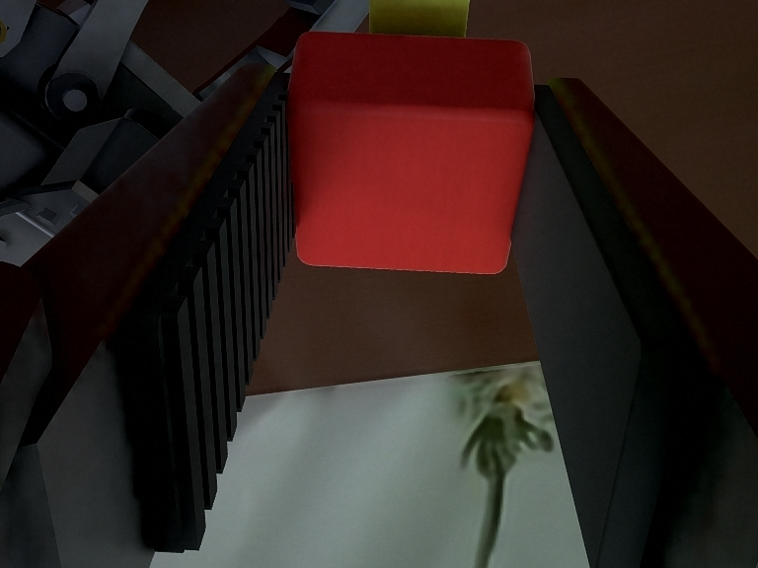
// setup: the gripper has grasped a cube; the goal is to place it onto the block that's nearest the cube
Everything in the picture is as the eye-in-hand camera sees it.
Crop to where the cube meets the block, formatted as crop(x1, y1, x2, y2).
crop(220, 0, 550, 330)
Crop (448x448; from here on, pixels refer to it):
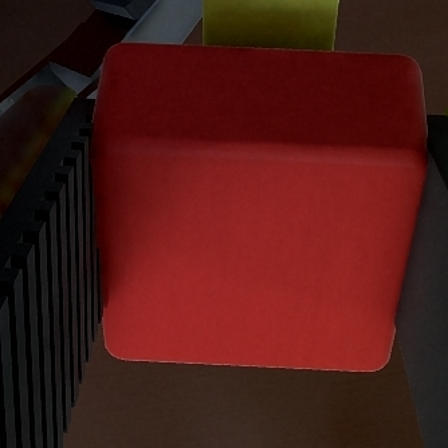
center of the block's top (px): (264,105)
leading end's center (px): (256,165)
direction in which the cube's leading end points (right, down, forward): [0.05, -0.79, 0.62]
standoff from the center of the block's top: 6.7 mm
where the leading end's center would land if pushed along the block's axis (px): (259,124)
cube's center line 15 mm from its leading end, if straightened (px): (248,269)

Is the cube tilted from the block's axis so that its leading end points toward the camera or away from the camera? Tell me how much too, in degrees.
toward, 0.7°

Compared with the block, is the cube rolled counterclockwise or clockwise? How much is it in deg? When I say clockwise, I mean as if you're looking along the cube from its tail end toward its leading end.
clockwise, 0.1°

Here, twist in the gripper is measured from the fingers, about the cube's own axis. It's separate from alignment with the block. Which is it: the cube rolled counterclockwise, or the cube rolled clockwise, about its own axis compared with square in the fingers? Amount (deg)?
counterclockwise, 0.1°

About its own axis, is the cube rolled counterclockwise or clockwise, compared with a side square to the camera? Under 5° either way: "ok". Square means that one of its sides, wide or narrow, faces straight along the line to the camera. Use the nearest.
ok

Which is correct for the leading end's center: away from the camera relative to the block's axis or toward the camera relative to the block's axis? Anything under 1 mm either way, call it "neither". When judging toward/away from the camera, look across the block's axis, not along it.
away
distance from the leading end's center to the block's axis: 2.5 mm
